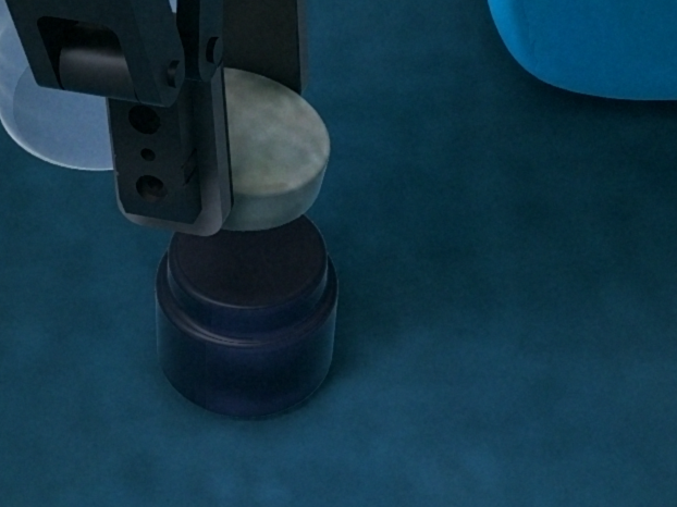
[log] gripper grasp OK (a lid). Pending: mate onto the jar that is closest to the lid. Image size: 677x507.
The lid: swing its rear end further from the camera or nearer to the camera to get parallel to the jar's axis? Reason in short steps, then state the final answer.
If it were straight, the lid would be seen about 44° from end-on
It's seen about 51° from end-on
Its rear end leans 51 - 44 = 7° further from the camera, so its lower end points nearer to the camera
So: Nearer
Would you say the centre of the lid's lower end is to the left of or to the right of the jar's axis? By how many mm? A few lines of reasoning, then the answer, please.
Lower end at (224, 166), jar at (248, 249)
Gap along the axis ≈ 32.6 mm
Pushed straight on, it lands at (222, 271)
Its miss has a component of 24.6 px to the left
Scale that way ≈ 4.64 px/mm
Offset = 24.6 / 4.64 = 5.3 mm
So: 5.3 mm left
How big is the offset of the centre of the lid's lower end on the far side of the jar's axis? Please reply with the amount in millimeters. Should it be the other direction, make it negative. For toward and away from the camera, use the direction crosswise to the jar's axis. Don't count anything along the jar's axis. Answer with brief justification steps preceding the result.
Lower end at (224, 166), jar at (248, 249)
Gap along the axis ≈ 32.6 mm
Pushed straight on, it lands at (222, 271)
Its miss has a component of 23.0 px nearer to the camera
Scale that way ≈ 3.45 px/mm
Offset = 23.0 / 3.45 = 6.7 mm
So: -6.7
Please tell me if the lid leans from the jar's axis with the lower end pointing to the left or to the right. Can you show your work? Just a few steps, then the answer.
Lower end at (224, 166)
10 mm back along its center line: (234, 129)
If it were straight, that would be at (225, 131)
The difference has a component of 8.5 px to the right
At about 4.96 px/mm, that's 8.5 / 4.96 = 1.7 mm
Its rear end leans asin(1.7 / 10) = 10° that way, so its lower end points to the left
So: Left
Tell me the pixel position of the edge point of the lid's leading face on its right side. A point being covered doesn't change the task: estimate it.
(320, 181)
